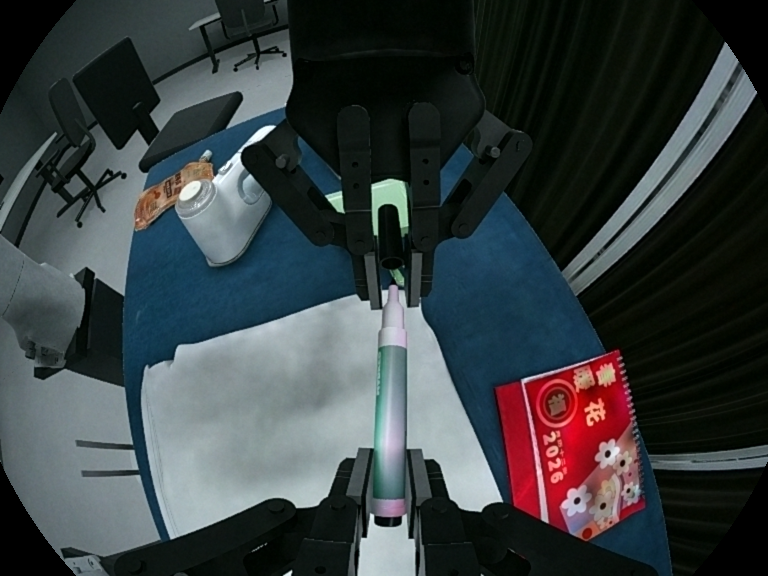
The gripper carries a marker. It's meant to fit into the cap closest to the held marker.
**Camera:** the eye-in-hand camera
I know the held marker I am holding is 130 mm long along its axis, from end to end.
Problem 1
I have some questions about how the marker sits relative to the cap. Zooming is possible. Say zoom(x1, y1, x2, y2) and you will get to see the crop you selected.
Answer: zoom(350, 220, 450, 320)
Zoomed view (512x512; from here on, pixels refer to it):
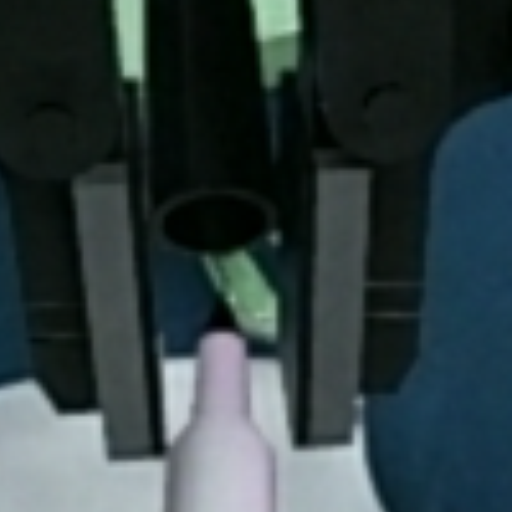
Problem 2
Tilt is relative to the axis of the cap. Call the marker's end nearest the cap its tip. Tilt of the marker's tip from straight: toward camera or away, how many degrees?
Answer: Away, 7°
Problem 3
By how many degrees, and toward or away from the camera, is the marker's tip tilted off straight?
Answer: 7 degrees, away from the camera.
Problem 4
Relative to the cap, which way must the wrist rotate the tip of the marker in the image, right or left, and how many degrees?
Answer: Left, 4 degrees
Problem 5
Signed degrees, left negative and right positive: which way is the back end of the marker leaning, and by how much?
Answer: -4°
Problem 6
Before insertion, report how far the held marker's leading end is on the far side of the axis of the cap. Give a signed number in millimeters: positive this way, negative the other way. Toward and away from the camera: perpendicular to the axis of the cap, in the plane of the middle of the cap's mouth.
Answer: -0.3
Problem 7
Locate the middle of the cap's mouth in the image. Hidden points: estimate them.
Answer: [214, 224]
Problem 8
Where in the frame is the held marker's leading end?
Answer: [222, 301]
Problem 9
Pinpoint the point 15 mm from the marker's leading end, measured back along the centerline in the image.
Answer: [221, 415]
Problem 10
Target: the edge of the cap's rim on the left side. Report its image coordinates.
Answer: [161, 228]
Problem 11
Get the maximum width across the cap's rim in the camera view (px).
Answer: 106
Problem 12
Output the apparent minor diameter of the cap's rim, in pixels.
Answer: 55
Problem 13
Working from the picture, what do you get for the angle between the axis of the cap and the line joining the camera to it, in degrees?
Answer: 59
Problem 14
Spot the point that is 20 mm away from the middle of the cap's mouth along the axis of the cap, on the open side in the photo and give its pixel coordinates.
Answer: [225, 378]
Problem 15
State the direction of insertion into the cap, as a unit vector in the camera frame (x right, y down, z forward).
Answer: [-0.05, -0.89, 0.45]
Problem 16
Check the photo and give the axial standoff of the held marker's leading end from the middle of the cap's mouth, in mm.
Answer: 10.5
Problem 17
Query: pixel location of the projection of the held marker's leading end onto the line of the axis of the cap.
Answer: [219, 303]
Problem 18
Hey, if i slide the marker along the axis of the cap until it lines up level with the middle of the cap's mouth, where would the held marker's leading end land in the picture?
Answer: [217, 222]
